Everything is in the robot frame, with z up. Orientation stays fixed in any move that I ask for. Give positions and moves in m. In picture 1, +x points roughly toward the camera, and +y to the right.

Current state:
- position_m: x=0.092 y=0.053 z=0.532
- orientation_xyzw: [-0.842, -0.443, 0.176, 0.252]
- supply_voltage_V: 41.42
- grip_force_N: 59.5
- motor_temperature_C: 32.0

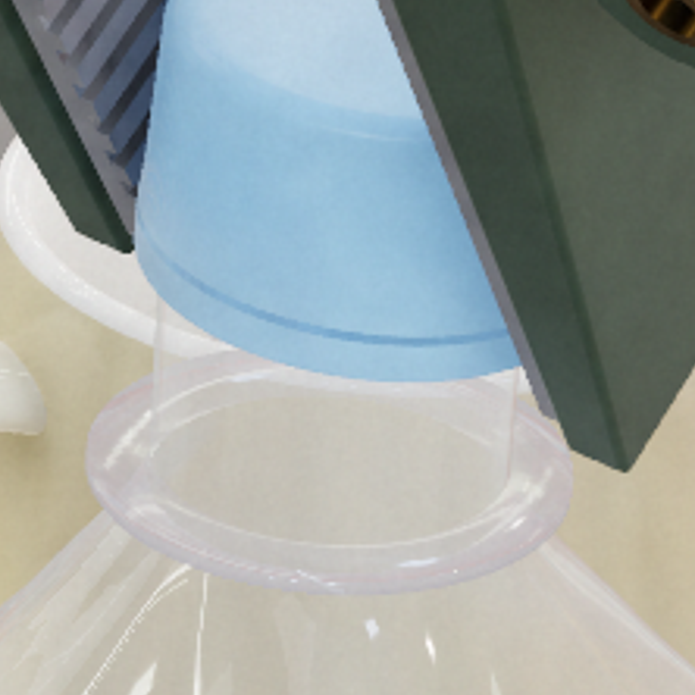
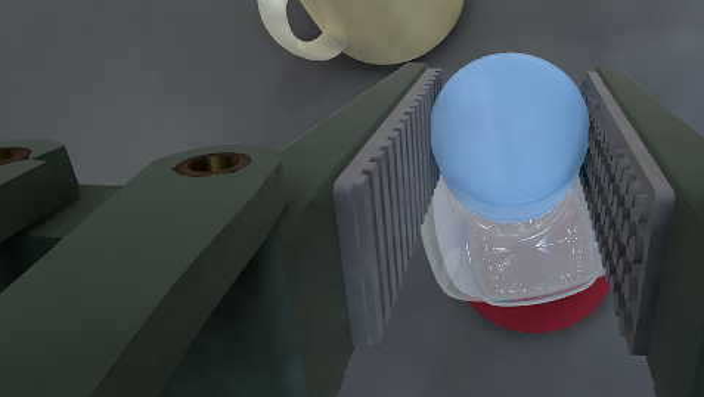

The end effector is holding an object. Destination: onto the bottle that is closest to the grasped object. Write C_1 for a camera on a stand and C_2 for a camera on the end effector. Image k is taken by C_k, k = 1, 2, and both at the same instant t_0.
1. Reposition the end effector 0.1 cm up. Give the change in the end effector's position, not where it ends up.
x=0.000 y=0.000 z=0.001
